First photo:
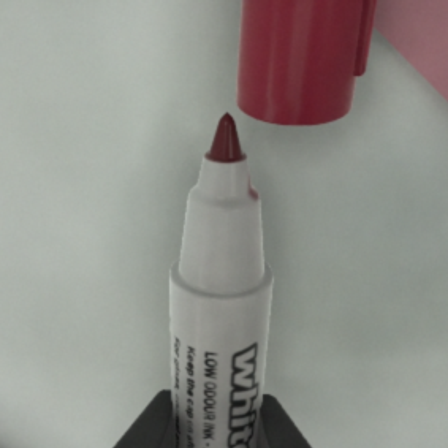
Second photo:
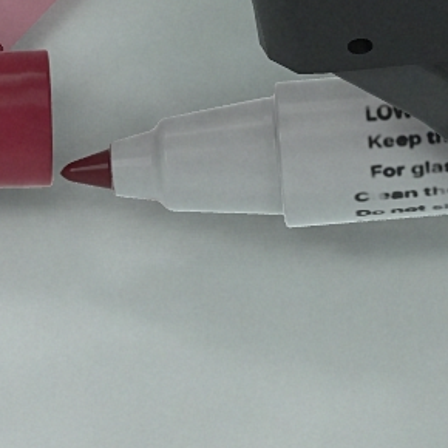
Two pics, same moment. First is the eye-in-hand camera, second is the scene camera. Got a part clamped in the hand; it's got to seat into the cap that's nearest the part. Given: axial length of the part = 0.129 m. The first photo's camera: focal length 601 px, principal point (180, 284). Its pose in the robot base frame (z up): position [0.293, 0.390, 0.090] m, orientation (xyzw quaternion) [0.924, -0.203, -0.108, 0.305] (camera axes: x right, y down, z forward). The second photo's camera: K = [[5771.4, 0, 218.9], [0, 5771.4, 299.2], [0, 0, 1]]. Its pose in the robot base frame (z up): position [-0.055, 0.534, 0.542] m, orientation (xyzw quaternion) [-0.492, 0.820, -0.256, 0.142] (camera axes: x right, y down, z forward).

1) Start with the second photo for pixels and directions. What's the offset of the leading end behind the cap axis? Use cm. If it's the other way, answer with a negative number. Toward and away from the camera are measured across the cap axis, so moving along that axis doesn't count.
-0.65
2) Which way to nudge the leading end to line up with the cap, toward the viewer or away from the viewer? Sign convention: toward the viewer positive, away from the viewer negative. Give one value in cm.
-0.65
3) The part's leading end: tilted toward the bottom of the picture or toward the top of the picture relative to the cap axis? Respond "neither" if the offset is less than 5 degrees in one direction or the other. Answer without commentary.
neither
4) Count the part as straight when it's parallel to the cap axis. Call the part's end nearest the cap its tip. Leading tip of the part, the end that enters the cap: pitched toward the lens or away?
Away
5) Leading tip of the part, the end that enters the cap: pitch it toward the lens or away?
Toward the lens
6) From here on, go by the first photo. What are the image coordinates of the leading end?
(227, 111)
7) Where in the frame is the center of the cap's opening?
(293, 103)
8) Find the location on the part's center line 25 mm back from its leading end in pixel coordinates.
(221, 270)
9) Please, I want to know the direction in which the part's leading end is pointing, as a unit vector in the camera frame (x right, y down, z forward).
[0.00, -0.85, -0.53]
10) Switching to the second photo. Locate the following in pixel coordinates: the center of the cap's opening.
(50, 118)
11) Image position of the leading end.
(58, 173)
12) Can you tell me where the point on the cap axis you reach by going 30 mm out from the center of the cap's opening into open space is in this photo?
(313, 110)
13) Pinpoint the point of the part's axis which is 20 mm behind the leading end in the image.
(235, 158)
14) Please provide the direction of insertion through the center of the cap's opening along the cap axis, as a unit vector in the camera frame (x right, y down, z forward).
[-1.00, 0.03, -0.05]
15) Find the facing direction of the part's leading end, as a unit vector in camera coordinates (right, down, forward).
[-1.00, 0.08, 0.04]
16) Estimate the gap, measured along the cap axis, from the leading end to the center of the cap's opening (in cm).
0.06 cm
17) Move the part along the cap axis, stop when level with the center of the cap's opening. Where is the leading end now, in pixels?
(53, 173)
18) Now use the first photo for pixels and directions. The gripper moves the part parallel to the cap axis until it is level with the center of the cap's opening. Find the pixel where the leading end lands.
(227, 107)
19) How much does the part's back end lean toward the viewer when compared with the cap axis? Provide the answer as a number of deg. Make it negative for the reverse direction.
6
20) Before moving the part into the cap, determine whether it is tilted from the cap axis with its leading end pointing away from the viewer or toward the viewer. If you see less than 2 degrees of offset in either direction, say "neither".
Away
